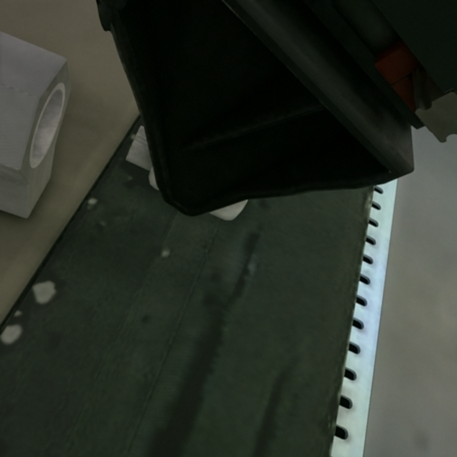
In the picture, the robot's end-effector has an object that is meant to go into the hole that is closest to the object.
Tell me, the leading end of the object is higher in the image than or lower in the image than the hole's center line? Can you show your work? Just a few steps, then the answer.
Leading end at x=133, y=142, hole at x=48, y=125
Gap along the axis ≈ 26.1 mm
Pushed straight in, it lands at x=50, y=111
Its miss has a component of 14.6 px up in the image
Scale that way ≈ 3.25 px/mm
Offset = 14.6 / 3.25 = 4.5 mm
Answer: higher

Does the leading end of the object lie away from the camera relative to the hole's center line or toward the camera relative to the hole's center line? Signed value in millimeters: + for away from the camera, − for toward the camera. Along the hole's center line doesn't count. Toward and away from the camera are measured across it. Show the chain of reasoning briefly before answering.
Leading end at x=133, y=142, hole at x=48, y=125
Gap along the axis ≈ 26.1 mm
Pushed straight in, it lands at x=50, y=111
Its miss has a component of 2.0 px toward the camera
Scale that way ≈ 0.74 px/mm
Offset = 2.0 / 0.74 = 2.7 mm
Answer: -2.7

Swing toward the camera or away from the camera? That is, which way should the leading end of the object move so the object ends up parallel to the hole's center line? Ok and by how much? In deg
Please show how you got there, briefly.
If it were straight, the object would be seen about 87° from end-on
It's seen about 92° from end-on
Its back end leans 92 - 87 = 5° away from the camera, so its leading end points toward the camera
Answer: away, 5 degrees

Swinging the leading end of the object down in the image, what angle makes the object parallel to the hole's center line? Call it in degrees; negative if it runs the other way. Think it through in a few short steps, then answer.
Leading end at x=133, y=142
10 mm back along its center line: x=162, y=156
If it were straight, that would be at x=163, y=154
The difference has a component of 2.6 px down in the image
At about 3.12 px/mm, that's 2.6 / 3.12 = 0.8 mm
Its back end leans asin(0.8 / 10) = 5° that way, so its leading end points up in the image
Answer: 5
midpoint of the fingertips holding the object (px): x=166, y=165
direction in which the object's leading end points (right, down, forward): [-0.88, -0.39, -0.28]
